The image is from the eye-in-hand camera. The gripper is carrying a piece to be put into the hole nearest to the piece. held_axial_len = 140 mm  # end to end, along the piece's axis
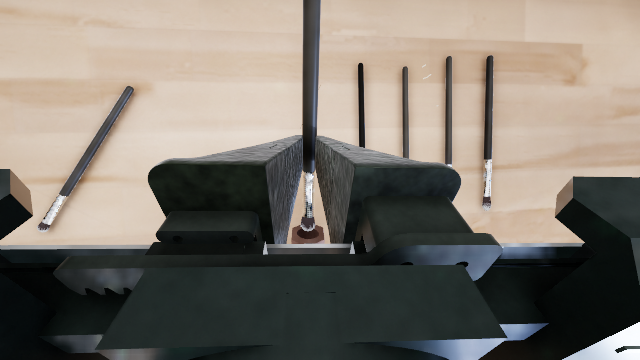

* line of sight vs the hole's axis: 49°
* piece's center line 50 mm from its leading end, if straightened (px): [308, 167]
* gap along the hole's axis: 2 mm
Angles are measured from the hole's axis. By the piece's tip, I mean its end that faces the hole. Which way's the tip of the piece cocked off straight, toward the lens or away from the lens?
Away
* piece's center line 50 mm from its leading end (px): [308, 173]
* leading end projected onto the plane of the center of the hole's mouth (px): [308, 232]
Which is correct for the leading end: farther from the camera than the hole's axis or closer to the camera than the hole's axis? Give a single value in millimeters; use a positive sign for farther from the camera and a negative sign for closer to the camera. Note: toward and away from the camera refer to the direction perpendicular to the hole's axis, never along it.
1
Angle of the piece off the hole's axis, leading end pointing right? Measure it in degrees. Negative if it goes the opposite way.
0
